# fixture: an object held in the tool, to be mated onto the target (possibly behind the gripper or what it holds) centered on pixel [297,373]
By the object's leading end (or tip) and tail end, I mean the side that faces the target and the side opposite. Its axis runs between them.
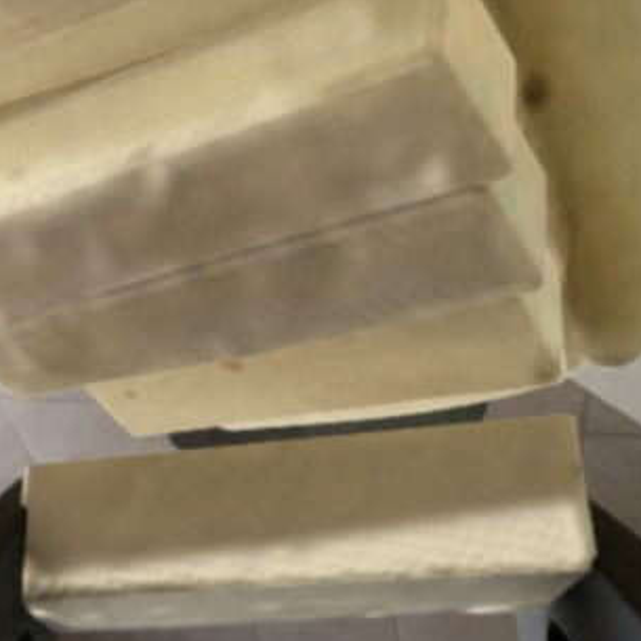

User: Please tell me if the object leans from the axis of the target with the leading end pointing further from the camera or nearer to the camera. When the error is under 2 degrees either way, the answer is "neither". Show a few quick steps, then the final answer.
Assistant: If it were straight, the object would be seen about 61° from end-on
It's seen about 72° from end-on
Its tail end leans 72 - 61 = 11° further from the camera, so its leading end points nearer to the camera
So: nearer
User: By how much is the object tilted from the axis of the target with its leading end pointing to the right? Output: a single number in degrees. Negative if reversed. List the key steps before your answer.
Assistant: Leading end at (285, 469)
10 mm back along its center line: (287, 576)
If it were straight, that would be at (269, 568)
The difference has a component of 19.9 px to the right
At about 11.27 px/mm, that's 19.9 / 11.27 = 1.8 mm
Its tail end leans asin(1.8 / 10) = 10° that way, so its leading end points to the left
So: -10
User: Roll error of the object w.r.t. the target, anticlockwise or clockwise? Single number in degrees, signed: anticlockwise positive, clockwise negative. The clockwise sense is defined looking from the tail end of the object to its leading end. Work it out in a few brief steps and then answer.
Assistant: Across its leading end, its midline runs from (25, 492) to (572, 443)
Matched to the target, that would run from (57, 509) to (563, 420)
So it's rolled about 14° clockwise
So: -14
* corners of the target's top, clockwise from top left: (54, 362), (516, 282), (567, 385), (133, 441)
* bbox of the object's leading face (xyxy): [32, 415, 572, 512]
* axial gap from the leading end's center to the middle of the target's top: 9.6 mm
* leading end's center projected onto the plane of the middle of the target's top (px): (298, 384)
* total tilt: 14 degrees
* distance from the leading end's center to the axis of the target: 1.9 mm
